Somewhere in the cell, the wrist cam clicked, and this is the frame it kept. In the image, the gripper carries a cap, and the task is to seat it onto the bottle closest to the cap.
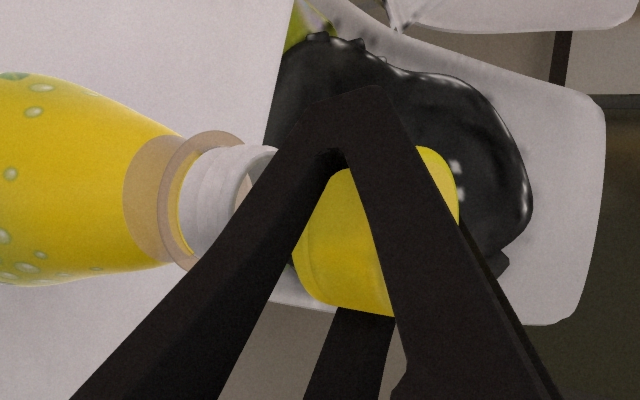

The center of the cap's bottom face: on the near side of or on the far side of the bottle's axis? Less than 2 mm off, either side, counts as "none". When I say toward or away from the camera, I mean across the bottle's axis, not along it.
Near side
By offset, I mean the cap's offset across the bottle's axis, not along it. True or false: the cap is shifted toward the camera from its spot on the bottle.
True
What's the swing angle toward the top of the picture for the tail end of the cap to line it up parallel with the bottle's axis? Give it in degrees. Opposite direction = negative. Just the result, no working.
+1
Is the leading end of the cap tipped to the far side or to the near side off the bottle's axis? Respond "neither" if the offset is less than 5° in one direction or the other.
neither
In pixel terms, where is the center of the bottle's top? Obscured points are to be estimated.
(269, 210)
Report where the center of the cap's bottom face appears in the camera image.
(340, 220)
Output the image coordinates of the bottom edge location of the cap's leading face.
(328, 303)
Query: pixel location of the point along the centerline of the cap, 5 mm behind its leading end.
(362, 224)
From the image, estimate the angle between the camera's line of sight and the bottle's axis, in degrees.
51°
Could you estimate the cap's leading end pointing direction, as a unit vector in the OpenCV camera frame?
[-0.80, -0.11, 0.59]
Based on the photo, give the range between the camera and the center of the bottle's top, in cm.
13.4 cm
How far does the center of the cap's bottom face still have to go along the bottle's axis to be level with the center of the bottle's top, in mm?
19.3 mm
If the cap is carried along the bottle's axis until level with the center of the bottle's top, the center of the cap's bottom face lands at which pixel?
(262, 210)
